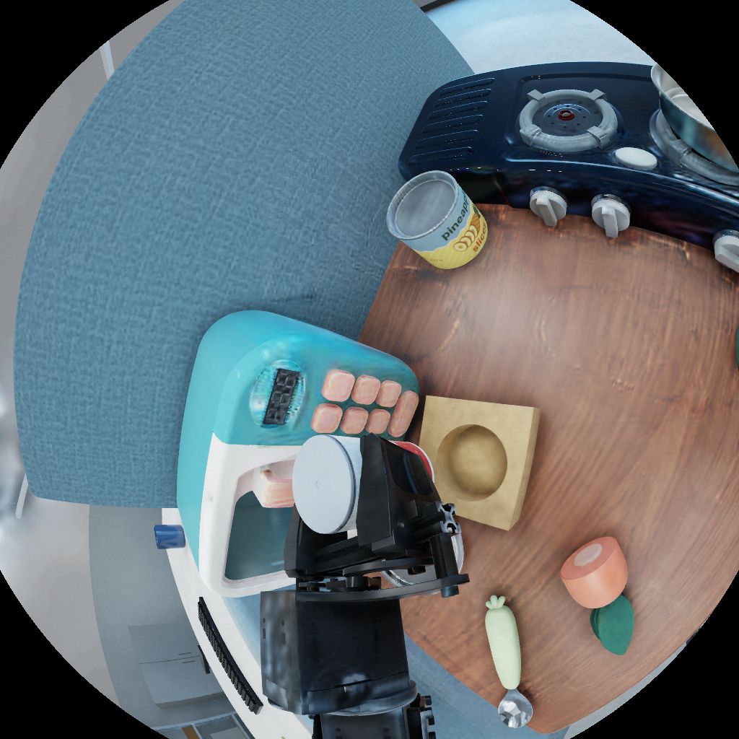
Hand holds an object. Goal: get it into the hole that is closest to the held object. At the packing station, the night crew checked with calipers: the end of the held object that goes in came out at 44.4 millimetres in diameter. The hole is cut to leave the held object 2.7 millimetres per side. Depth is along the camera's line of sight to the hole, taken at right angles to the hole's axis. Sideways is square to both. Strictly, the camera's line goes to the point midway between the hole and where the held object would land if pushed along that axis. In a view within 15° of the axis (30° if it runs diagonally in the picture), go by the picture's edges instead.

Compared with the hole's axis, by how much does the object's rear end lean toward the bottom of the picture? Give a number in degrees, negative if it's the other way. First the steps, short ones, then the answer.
Leading end at (403, 479)
50 mm back along its center line: (334, 483)
If it were straight, that would be at (337, 491)
The difference has a component of 8.0 px toward the top of the picture
At about 2.15 px/mm, that's 8.0 / 2.15 = 3.7 mm
Its rear end leans asin(3.7 / 50) = 4° that way, so its leading end points toward the bottom of the picture
Answer: -4

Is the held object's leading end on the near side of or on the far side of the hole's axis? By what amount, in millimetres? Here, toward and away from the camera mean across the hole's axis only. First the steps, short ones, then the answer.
Leading end at (403, 479), hole at (469, 463)
Gap along the axis ≈ 35.2 mm
Pushed straight in, it lands at (434, 471)
Its miss has a component of 36.6 px to the far side
Scale that way ≈ 1.36 px/mm
Offset = 36.6 / 1.36 = 26.9 mm
Answer: far side, 26.9 mm

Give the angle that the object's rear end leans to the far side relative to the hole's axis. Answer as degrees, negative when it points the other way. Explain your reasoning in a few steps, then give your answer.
Leading end at (403, 479)
50 mm back along its center line: (334, 483)
If it were straight, that would be at (337, 491)
The difference has a component of 1.2 px to the far side
At about 1.4 px/mm, that's 1.2 / 1.4 = 0.9 mm
Its rear end leans asin(0.9 / 50) = 1° that way, so its leading end points to the near side
Answer: 1
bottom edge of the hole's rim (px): (478, 500)
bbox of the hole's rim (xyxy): [436, 424, 507, 501]
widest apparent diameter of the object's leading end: 74 px
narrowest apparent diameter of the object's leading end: 60 px
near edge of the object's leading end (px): (434, 471)
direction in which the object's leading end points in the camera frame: [0.71, 0.22, 0.67]
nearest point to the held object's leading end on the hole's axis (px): (443, 470)
